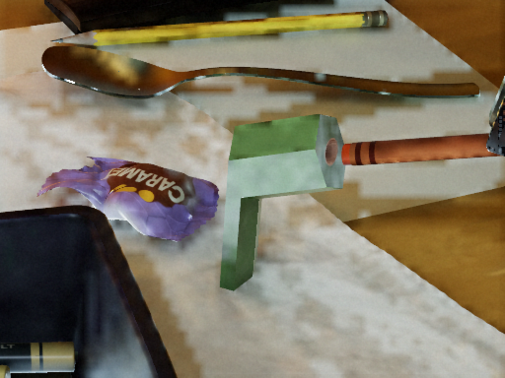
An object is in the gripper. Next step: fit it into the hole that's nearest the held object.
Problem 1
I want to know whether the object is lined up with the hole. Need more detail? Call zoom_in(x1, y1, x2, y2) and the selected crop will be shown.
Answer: zoom_in(300, 70, 480, 250)
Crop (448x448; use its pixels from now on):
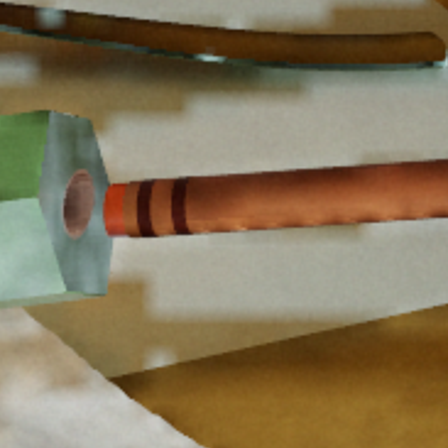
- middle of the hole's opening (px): [78, 203]
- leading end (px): [108, 211]
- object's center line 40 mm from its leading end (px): [388, 191]
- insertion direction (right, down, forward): [-0.89, 0.11, 0.43]
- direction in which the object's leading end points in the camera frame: [-0.97, 0.06, 0.24]
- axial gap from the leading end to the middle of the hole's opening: 4 mm
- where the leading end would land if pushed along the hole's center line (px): [80, 214]
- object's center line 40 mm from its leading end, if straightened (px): [375, 176]
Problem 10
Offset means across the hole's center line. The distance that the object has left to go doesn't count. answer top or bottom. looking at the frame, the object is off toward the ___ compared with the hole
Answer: bottom
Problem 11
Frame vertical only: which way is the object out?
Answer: Toward the bottom
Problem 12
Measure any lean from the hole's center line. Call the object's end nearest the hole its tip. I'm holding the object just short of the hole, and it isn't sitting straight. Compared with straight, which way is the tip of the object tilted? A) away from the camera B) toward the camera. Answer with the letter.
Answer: B
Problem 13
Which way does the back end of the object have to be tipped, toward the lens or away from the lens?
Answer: Toward the lens
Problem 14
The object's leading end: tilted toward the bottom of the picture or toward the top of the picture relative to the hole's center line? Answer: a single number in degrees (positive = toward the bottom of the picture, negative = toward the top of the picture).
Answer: -3
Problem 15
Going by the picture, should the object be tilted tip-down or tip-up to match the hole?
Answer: tip-down
